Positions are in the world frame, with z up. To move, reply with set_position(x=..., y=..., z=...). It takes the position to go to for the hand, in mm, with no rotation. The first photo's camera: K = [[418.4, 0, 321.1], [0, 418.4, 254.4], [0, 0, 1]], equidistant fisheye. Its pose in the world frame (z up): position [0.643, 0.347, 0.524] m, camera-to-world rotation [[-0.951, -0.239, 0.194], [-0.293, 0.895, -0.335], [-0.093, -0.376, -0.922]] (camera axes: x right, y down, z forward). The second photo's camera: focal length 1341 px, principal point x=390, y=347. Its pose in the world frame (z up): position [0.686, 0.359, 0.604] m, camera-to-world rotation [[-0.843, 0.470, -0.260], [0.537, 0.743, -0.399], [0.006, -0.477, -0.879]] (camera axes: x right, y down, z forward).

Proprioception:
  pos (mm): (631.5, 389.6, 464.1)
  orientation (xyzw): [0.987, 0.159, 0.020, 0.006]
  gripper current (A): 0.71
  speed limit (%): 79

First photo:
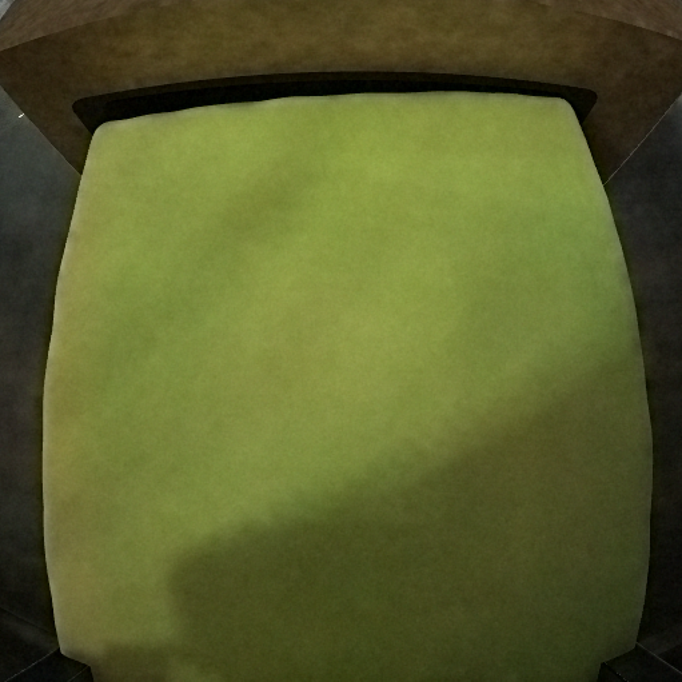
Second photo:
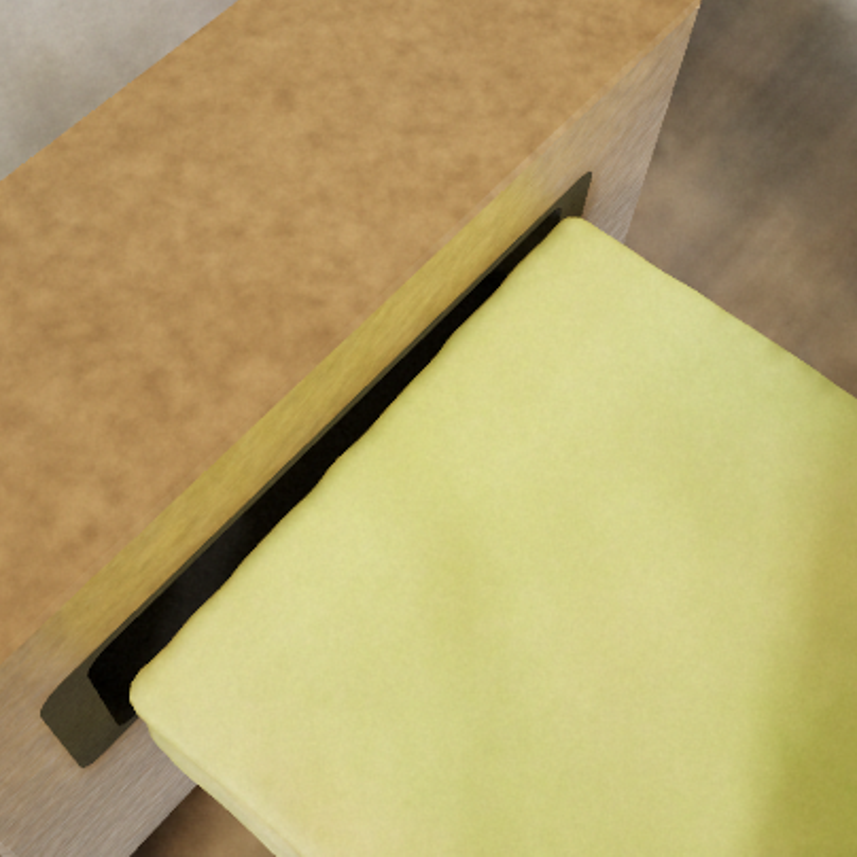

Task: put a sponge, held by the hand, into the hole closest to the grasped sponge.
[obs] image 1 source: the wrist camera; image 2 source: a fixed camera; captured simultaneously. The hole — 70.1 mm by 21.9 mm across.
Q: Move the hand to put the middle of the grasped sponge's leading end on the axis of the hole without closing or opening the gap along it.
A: set_position(x=631.7, y=389.6, z=462.5)
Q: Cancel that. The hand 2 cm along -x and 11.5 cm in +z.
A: set_position(x=611.5, y=389.6, z=579.1)
